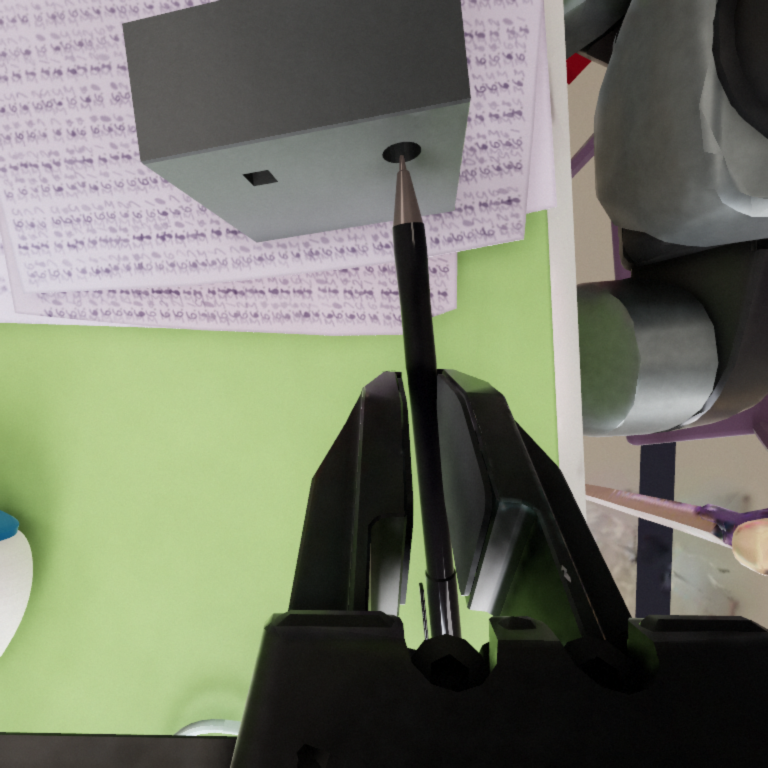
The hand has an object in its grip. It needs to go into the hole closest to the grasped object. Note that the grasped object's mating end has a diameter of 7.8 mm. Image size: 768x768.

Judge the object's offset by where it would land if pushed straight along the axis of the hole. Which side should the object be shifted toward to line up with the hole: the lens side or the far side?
the far side
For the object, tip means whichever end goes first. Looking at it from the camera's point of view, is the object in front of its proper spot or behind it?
front
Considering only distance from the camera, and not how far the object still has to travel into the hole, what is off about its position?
It is too close to the camera
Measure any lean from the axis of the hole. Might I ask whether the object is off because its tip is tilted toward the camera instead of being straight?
Yes
